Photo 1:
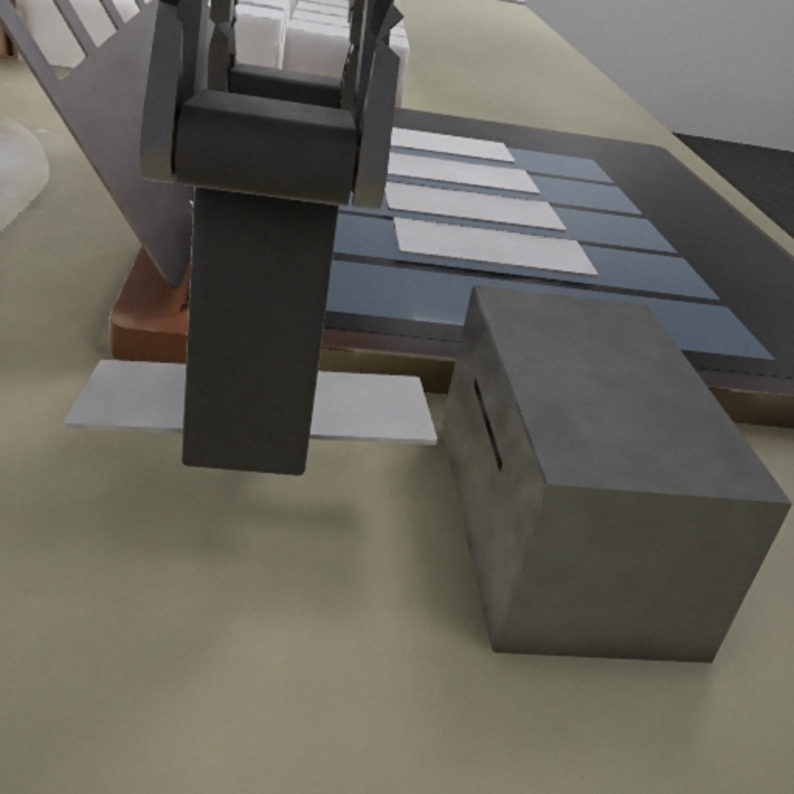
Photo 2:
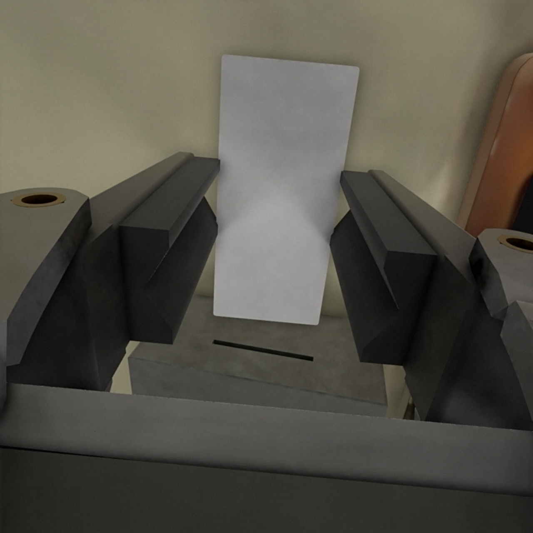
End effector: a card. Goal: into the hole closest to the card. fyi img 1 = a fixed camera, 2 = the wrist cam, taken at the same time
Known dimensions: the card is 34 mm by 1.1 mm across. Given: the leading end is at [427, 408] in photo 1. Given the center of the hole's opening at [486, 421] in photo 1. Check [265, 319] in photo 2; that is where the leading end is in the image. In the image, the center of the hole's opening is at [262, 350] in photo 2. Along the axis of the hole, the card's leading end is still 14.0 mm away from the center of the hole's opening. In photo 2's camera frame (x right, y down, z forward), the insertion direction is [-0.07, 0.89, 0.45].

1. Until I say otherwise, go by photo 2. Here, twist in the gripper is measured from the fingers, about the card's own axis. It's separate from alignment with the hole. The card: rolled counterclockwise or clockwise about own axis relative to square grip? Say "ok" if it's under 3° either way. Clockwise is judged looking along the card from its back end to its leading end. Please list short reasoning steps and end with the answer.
Across its leading end, its midline runs from [213, 314] to [318, 324]
Square in the fingers, that would run from [213, 314] to [318, 324]
So it's rolled about 0°
=> ok
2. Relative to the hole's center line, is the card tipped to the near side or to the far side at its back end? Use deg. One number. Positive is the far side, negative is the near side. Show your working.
Leading end at [265, 319]
50 mm back along its center line: [281, 161]
If it were straight, that would be at [277, 163]
The difference has a component of 2.0 px to the far side
At about 0.77 px/mm, that's 2.0 / 0.77 = 2.6 mm
Its back end leans asin(2.6 / 50) = 3° that way, so its leading end points to the near side
=> 3
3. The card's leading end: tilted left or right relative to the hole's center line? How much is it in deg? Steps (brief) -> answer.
Leading end at [265, 319]
50 mm back along its center line: [281, 161]
If it were straight, that would be at [277, 163]
The difference has a component of 3.1 px right
At about 3.72 px/mm, that's 3.1 / 3.72 = 0.8 mm
Its back end leans asin(0.8 / 50) = 1° that way, so its leading end points left
=> left, 1°
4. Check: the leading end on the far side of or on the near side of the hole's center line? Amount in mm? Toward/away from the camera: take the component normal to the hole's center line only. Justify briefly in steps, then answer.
Photo 2: leading end at [265, 319], hole at [262, 350]
Photo 1: leading end at [427, 408], hole at [486, 421]
Let g be the gap along the axis, d the offset away from photo 2's camera, and s the offset to the right in photo 2
s ≈ 0.4 mm
In photo 2 it looks 9.8 mm out along the axis: 0.78 g + 0.63 d = 9.8
In photo 1 it looks -1.8 mm across the axis (down is positive): 0.91 d - 0.41 s = -1.8
Solving: g = 14.0 mm, d = -1.8 mm
=> near side, 1.8 mm
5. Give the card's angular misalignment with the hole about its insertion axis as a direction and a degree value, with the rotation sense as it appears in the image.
anticlockwise 8 deg
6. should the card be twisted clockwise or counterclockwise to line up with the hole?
clockwise
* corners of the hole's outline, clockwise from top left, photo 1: [475, 376], [502, 463], [500, 473], [473, 385]
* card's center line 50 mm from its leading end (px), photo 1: [199, 396]
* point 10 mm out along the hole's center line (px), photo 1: [443, 417]
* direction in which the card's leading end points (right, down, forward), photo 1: [0.99, 0.05, 0.12]
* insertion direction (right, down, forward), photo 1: [0.98, 0.09, 0.16]
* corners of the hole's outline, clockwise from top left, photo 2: [214, 339], [313, 356], [313, 361], [211, 343]
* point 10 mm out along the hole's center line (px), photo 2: [264, 326]
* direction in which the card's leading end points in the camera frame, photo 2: [-0.08, 0.91, 0.40]
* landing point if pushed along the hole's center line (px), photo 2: [263, 353]
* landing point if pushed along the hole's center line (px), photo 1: [488, 413]
